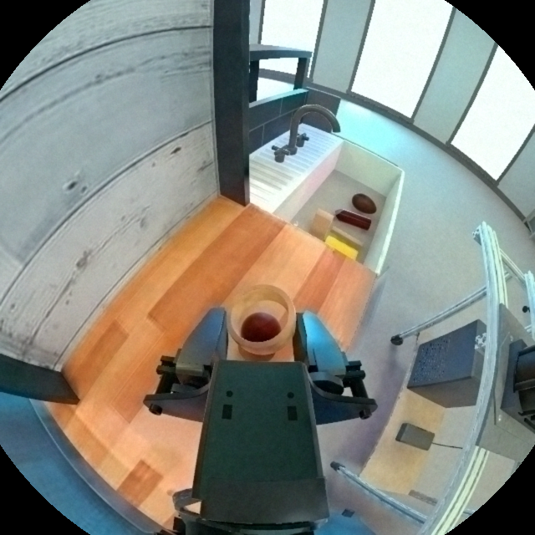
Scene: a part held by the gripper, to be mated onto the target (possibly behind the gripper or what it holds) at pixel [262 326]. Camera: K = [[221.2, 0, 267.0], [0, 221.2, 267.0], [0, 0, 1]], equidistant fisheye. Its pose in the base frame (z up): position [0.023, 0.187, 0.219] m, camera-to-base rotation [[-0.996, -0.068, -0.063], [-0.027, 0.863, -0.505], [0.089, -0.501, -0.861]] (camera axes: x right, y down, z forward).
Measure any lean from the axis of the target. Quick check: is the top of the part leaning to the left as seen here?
Yes.
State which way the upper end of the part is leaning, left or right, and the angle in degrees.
Left, 16.6 degrees
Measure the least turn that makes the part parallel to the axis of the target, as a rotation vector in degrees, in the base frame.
[-6, -16, 0]
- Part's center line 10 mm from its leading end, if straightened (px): (265, 319)
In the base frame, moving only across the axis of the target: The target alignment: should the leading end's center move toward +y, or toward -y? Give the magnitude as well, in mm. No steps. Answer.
0.7 mm -y
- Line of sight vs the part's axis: 24.5°
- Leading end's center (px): (264, 323)
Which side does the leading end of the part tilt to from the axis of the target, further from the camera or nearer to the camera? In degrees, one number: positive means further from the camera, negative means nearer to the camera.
-2.2
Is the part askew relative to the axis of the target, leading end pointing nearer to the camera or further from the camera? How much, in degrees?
2.2° nearer
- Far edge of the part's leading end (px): (272, 296)
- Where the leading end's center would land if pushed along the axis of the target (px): (263, 327)
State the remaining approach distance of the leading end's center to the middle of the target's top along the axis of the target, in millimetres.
Hard to tell at this size: probably 1 to 17 mm. A closer look would help.
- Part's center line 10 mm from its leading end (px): (260, 317)
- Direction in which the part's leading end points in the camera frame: [0.18, 0.58, 0.79]
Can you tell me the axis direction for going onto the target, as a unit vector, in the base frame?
[0.00, 0.00, -1.00]
